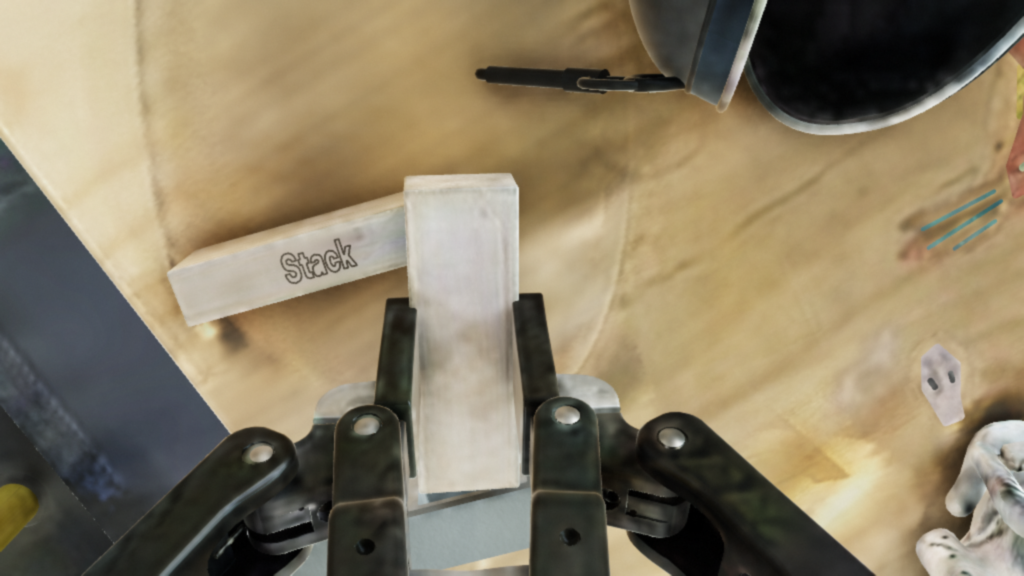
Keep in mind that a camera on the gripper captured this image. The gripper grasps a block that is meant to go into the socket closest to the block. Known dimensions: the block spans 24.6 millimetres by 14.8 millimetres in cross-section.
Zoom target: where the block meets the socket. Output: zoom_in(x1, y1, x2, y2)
zoom_in(160, 96, 640, 576)
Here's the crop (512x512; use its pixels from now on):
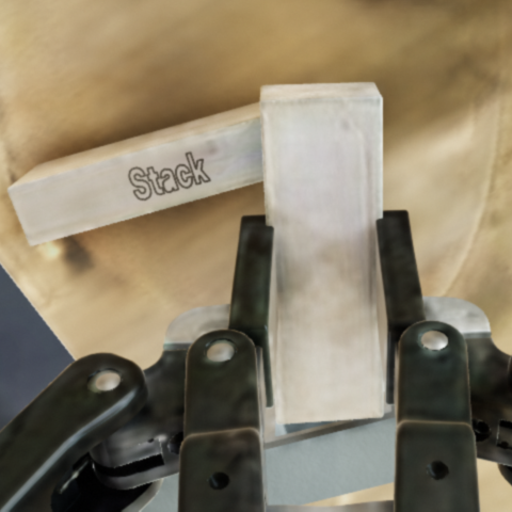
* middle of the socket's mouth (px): (326, 407)
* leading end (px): (328, 404)
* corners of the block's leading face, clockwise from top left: (276, 390), (376, 384), (383, 418), (276, 425)
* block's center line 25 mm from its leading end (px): (325, 308)
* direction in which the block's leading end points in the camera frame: [0.01, 0.94, 0.34]
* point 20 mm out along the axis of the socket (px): (306, 335)
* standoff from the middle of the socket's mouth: 5.2 mm
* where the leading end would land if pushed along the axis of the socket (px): (333, 423)
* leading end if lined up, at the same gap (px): (321, 388)

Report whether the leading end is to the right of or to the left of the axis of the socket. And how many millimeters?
0.6 mm right

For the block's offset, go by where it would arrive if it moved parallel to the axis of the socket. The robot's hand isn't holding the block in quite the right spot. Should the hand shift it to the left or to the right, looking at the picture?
It should shift it to the left.

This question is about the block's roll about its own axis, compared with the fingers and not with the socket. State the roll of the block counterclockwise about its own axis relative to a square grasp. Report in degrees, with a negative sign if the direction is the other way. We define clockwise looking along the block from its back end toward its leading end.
3

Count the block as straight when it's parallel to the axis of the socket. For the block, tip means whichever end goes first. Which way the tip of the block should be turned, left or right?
It should be turned to the right.

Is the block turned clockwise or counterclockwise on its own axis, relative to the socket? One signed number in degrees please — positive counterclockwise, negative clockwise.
2

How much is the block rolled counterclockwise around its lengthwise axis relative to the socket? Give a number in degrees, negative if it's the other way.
2

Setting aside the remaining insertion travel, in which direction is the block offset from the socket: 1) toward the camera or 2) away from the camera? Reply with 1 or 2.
1

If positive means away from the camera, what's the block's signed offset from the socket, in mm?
-8.6 mm

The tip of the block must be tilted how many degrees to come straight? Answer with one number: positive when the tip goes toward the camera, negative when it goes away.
+5°
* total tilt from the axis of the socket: 13 degrees
